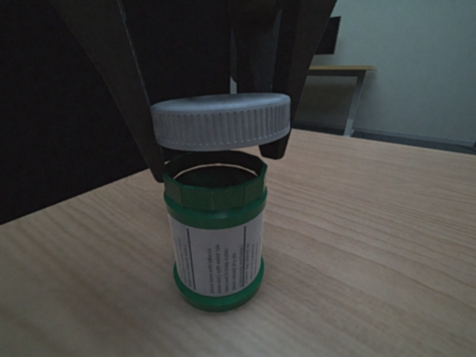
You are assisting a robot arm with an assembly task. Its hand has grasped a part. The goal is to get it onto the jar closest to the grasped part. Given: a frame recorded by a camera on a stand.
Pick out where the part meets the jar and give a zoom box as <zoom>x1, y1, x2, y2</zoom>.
<zoom>130, 40, 330, 240</zoom>
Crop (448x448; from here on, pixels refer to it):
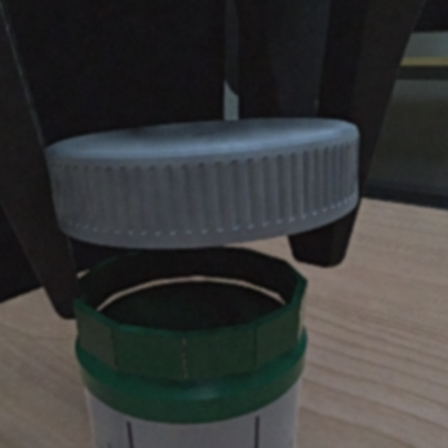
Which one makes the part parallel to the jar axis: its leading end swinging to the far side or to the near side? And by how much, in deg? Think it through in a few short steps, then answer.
If it were straight, the part would be seen about 76° from end-on
It's seen about 77° from end-on
Its tail end leans 77 - 76 = 1° to the far side, so its leading end points to the near side
=> Far side, 1°
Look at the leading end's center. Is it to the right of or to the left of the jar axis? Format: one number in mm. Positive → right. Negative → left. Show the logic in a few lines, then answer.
Leading end at [208, 201], jar at [192, 280]
Gap along the axis ≈ 11.9 mm
Pushed straight on, it lands at [210, 279]
Its miss has a component of 18.2 px right
Scale that way ≈ 6.57 px/mm
Offset = 18.2 / 6.57 = 2.8 mm
=> 2.8
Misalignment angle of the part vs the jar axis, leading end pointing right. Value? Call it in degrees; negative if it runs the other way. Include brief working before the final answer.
Leading end at [208, 201]
10 mm back along its center line: [202, 126]
If it were straight, that would be at [207, 126]
The difference has a component of 5.5 px left
At about 7.55 px/mm, that's 5.5 / 7.55 = 0.7 mm
Its tail end leans asin(0.7 / 10) = 4° that way, so its leading end points right
=> 4
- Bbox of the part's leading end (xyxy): [57, 174, 357, 248]
